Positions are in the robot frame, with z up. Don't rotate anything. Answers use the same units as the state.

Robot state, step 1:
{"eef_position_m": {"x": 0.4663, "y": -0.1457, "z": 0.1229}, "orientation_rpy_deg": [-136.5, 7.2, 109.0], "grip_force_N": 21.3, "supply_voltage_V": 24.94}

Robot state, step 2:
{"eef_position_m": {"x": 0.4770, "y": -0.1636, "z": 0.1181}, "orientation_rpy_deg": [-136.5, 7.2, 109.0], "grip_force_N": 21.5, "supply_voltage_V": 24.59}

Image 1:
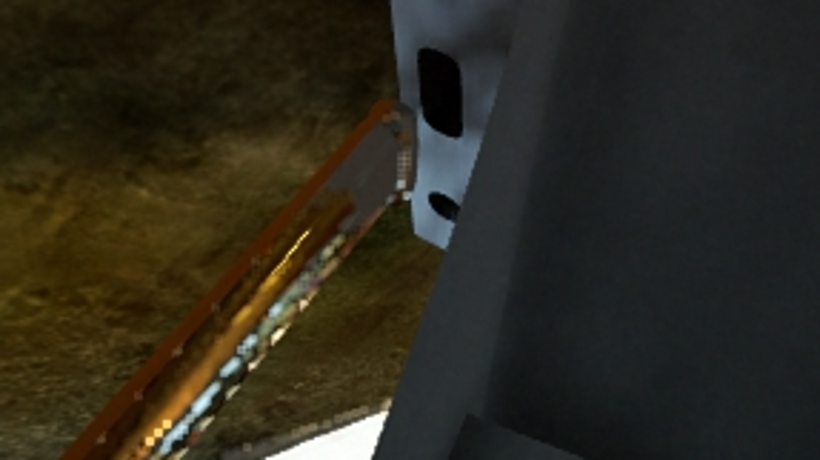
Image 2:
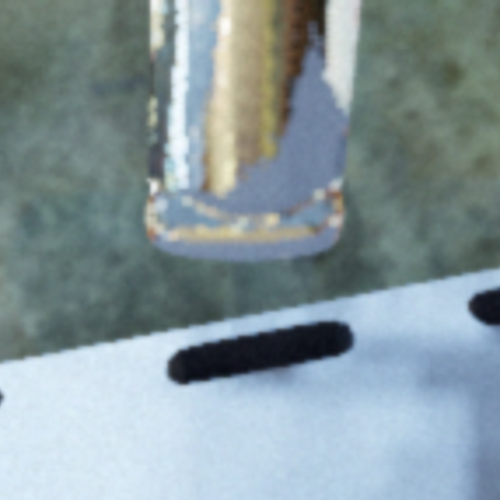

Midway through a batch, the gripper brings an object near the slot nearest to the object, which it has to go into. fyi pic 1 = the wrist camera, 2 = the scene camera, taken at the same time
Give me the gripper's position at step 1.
{"x": 0.4663, "y": -0.1457, "z": 0.1229}
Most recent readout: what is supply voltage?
24.59 V
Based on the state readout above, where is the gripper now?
{"x": 0.4770, "y": -0.1636, "z": 0.1181}
